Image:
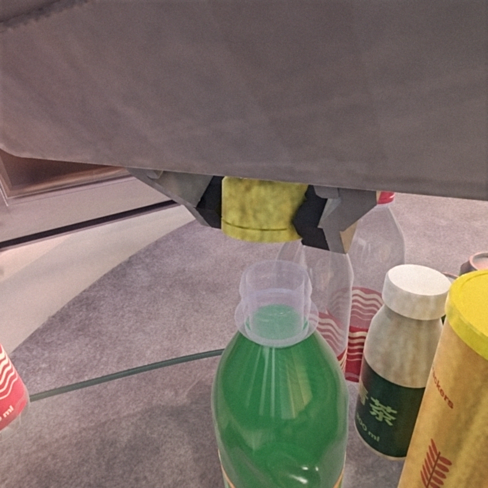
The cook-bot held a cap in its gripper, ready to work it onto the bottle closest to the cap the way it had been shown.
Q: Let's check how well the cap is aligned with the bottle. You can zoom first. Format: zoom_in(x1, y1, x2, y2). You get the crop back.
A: zoom_in(180, 150, 370, 340)
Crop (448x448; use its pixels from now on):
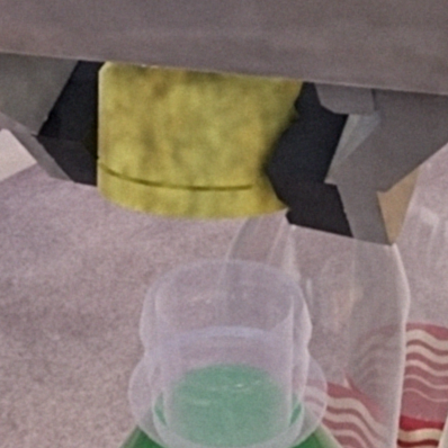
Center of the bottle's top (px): (223, 298)
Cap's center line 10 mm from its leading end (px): (201, 122)
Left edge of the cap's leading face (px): (98, 183)
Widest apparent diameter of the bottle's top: 162 px
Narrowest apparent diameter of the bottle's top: 90 px
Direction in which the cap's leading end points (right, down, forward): [-0.02, 0.95, 0.32]
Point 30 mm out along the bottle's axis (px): (217, 117)
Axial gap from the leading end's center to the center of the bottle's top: 17.2 mm
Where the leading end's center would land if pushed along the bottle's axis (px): (203, 282)
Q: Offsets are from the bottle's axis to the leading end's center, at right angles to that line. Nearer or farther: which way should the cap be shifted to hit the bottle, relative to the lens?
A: Nearer
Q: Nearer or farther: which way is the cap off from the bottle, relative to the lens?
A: Farther
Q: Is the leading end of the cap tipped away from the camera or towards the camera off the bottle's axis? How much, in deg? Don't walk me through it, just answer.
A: 8.7° towards
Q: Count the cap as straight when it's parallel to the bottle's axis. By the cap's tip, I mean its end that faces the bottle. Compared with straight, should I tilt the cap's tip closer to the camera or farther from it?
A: Farther from the camera.
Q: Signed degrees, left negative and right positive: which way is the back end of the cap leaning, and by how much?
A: +4.8°
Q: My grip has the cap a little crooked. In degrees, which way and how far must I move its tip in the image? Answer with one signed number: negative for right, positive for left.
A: -4.8°
